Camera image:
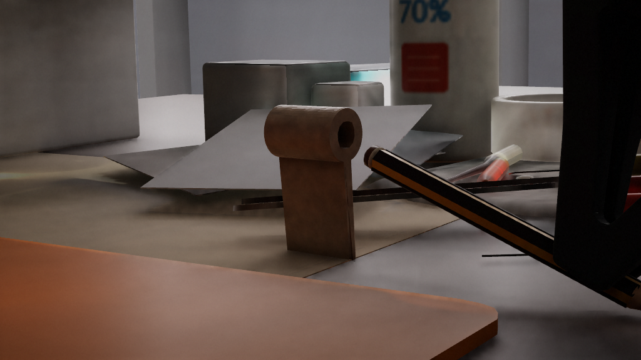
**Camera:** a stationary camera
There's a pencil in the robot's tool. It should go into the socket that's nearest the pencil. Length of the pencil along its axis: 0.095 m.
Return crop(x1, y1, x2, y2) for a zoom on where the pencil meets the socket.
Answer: crop(310, 70, 460, 220)
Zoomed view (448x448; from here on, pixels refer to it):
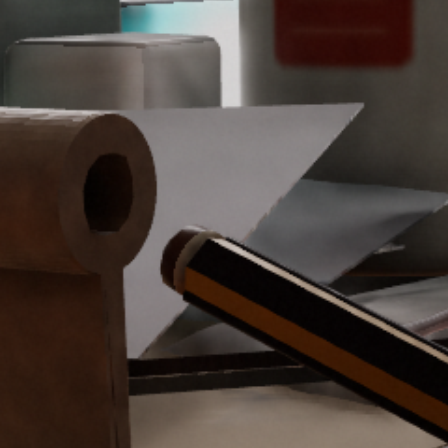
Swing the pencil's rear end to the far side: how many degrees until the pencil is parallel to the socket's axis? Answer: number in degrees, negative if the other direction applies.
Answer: 1
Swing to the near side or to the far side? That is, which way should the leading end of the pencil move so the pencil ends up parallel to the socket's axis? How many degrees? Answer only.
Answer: 1° to the near side
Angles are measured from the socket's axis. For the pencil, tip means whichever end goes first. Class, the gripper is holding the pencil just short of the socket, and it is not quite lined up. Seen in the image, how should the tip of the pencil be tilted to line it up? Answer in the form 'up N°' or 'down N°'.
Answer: down 19°
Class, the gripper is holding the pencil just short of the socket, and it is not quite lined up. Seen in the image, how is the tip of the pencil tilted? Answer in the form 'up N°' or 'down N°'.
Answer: up 19°
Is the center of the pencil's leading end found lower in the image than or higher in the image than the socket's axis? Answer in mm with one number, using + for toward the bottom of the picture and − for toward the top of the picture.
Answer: 5
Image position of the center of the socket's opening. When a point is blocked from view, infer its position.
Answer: [108, 194]
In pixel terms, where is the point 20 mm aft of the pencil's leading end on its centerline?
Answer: [337, 338]
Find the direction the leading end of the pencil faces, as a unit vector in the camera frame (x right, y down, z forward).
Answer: [-0.70, -0.40, 0.60]
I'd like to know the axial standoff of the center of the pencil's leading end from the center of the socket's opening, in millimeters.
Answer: 8
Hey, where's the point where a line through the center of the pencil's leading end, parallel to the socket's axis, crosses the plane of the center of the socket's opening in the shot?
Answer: [105, 246]
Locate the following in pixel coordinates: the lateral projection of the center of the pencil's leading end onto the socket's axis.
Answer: [179, 198]
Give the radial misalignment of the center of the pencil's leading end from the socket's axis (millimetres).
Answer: 5
